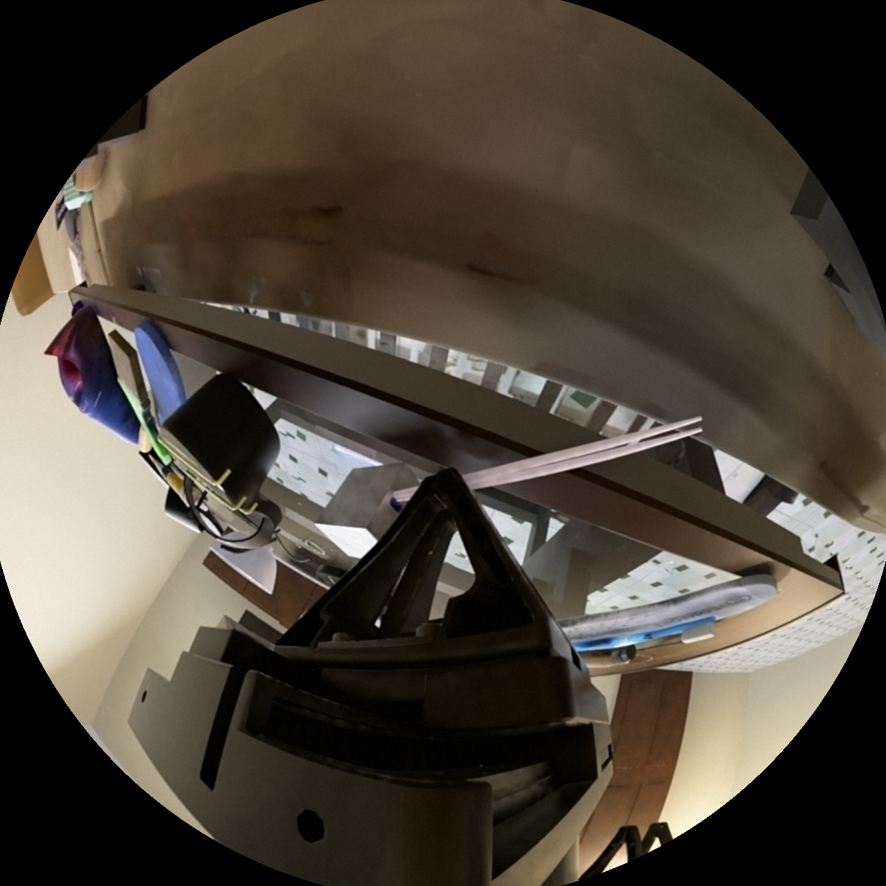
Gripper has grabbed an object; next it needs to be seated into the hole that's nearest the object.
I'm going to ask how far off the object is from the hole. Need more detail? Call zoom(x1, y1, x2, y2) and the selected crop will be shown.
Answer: zoom(350, 450, 450, 550)
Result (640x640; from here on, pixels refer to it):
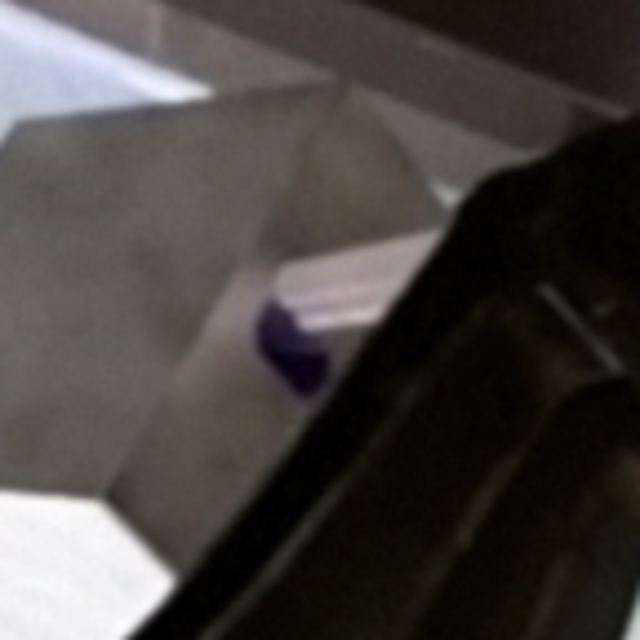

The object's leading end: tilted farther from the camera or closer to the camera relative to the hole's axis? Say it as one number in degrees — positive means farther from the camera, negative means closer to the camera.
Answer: -3

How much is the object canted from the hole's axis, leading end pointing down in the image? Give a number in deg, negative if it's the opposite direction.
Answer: 7

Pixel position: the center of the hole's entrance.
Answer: [294, 351]

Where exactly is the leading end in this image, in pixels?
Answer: [300, 298]

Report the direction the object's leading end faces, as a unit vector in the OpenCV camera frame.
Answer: [-0.83, 0.24, 0.50]

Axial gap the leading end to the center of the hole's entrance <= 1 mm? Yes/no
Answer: Yes

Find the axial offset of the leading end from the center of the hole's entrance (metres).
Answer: 0.0008

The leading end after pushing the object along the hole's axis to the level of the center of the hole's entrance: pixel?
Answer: [291, 298]

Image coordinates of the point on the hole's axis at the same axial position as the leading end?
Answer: [304, 351]

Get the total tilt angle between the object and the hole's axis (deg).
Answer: 8
